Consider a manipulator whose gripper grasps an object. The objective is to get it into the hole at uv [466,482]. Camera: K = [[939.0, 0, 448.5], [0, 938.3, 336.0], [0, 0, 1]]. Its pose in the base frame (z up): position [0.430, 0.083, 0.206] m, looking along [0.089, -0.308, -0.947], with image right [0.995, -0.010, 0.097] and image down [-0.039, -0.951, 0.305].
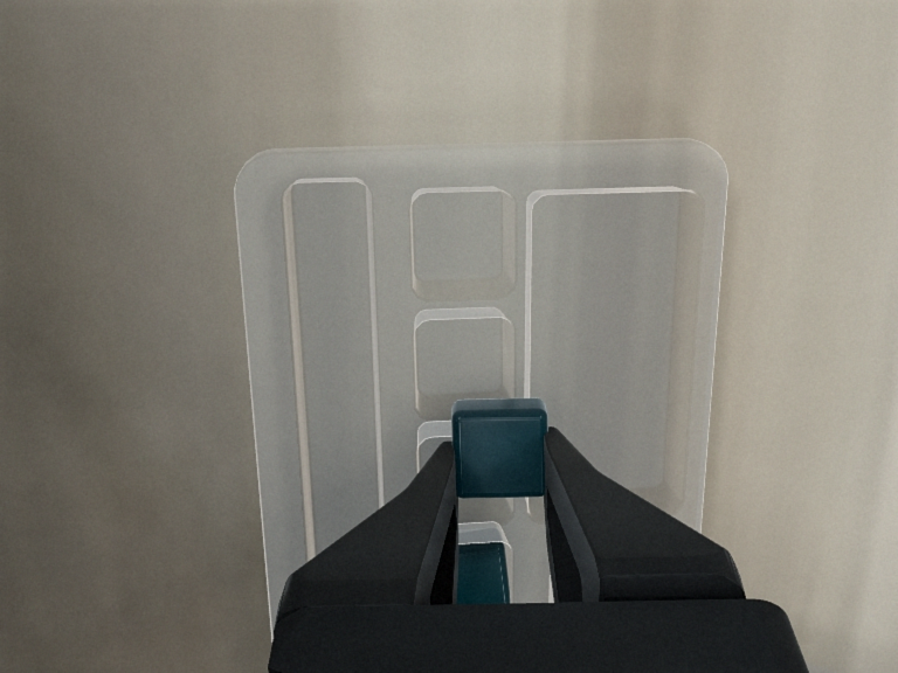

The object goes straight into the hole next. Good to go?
No. Tilt the object's rear end 6° to the right and 3° further from the camera, pivoting on its leading end. Shift the object 10 mm to the left and 10 mm further from the camera. Then guide it straight in.
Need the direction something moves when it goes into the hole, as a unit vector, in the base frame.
[0.00, 0.00, -1.00]
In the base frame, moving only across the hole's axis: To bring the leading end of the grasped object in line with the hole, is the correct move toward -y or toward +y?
-y
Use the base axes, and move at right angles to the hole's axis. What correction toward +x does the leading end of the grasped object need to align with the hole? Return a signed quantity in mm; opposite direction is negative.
-7
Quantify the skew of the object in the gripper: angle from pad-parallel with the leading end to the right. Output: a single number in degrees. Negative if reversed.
-1
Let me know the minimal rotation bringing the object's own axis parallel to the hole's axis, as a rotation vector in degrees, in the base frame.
[1, 7, 0]
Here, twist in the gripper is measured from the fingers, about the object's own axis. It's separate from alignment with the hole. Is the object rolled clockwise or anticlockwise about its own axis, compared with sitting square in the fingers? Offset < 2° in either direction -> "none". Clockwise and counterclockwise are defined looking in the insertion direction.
none
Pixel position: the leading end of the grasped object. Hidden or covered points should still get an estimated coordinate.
(499, 439)
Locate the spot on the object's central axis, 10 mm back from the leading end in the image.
(500, 457)
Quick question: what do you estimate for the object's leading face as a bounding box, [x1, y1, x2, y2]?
[452, 395, 544, 481]
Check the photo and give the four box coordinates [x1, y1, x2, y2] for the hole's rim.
[416, 433, 515, 530]
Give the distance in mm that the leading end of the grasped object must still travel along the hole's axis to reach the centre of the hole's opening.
4 mm
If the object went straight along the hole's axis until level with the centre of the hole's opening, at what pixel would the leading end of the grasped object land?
(496, 432)
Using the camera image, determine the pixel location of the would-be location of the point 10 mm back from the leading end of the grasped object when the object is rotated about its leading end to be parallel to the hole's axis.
(506, 458)
